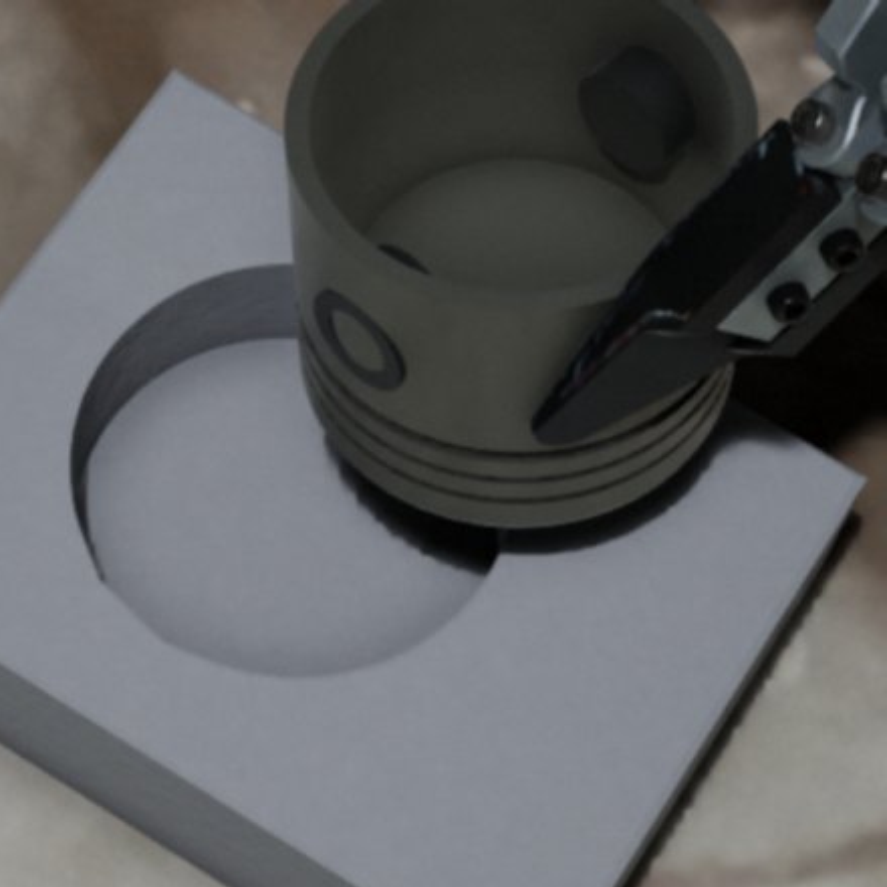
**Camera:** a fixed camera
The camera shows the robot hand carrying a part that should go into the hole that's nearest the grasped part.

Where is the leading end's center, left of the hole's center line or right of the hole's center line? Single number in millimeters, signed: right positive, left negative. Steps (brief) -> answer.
Leading end at (516, 348), hole at (293, 465)
Gap along the axis ≈ 18.3 mm
Pushed straight in, it lands at (503, 400)
Its miss has a component of 194.0 px right
Scale that way ≈ 6.88 px/mm
Offset = 194.0 / 6.88 = 28.2 mm
Answer: 28.2
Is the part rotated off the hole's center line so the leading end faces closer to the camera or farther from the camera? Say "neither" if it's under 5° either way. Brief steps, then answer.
If it were straight, the part would be seen about 25° from end-on
It's seen about 36° from end-on
Its top leans 36 - 25 = 11° farther from the camera, so its leading end points closer to the camera
Answer: closer
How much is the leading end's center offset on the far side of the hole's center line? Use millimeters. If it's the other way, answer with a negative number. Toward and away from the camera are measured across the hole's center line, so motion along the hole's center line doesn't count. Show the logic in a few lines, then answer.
Leading end at (516, 348), hole at (293, 465)
Gap along the axis ≈ 18.3 mm
Pushed straight in, it lands at (503, 400)
Its miss has a component of 102.8 px farther from the camera
Scale that way ≈ 6.33 px/mm
Offset = 102.8 / 6.33 = 16.2 mm
Answer: 16.2
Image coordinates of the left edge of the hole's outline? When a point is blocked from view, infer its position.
(69, 424)
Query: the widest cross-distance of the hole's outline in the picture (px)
446
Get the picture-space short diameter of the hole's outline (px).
410
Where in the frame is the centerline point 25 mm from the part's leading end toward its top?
(518, 240)
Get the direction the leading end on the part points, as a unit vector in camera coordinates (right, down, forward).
[0.02, 0.55, 0.84]
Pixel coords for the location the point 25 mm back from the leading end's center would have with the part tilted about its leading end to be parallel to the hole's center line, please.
(535, 272)
